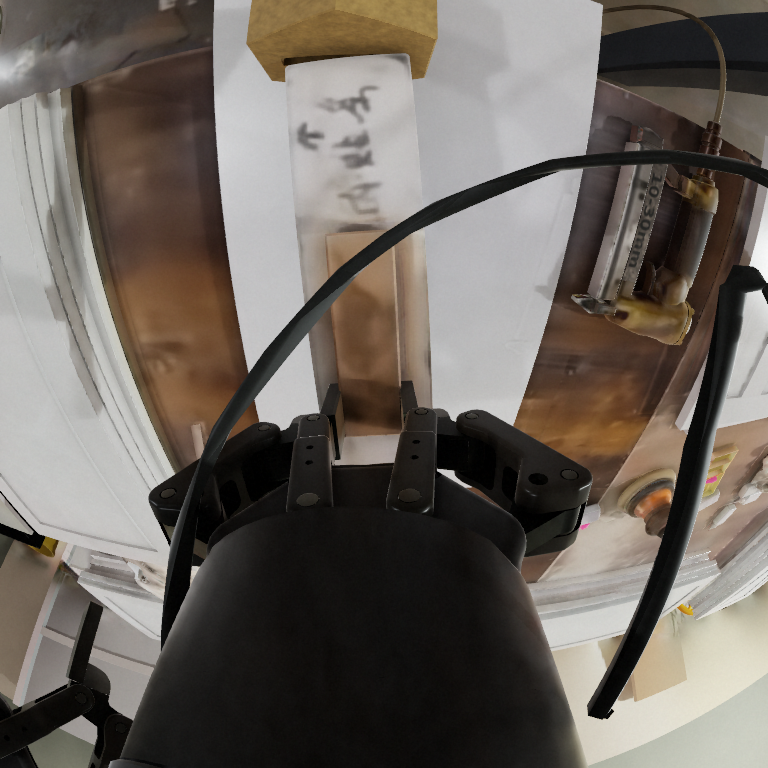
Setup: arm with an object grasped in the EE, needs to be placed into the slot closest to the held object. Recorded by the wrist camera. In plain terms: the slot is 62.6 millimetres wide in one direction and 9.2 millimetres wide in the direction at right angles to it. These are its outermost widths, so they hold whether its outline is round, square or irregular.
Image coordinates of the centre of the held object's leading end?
(347, 58)
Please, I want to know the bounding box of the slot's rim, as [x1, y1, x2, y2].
[279, 55, 408, 65]
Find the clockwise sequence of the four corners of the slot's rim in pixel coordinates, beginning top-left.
(279, 58), (408, 55), (406, 62), (283, 65)
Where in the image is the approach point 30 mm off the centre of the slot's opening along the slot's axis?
(341, 109)
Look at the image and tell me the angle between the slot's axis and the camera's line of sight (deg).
63
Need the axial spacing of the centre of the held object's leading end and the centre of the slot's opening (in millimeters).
4.7
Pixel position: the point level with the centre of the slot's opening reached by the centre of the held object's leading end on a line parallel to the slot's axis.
(347, 51)
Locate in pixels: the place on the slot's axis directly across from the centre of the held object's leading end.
(343, 65)
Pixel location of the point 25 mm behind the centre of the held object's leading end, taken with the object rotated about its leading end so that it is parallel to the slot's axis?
(345, 103)
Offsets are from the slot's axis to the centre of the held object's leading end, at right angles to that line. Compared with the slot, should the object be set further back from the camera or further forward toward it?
Further back
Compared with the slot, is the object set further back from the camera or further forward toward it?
Further forward
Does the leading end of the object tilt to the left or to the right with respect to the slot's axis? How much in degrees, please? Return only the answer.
5° left
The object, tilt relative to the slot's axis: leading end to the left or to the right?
left
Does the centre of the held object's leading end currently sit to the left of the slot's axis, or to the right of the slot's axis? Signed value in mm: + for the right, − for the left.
+1.5
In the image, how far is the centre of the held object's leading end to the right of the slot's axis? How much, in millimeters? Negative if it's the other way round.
+1.5
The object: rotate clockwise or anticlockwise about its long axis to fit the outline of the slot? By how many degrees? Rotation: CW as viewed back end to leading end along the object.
1° clockwise
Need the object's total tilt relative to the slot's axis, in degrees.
5
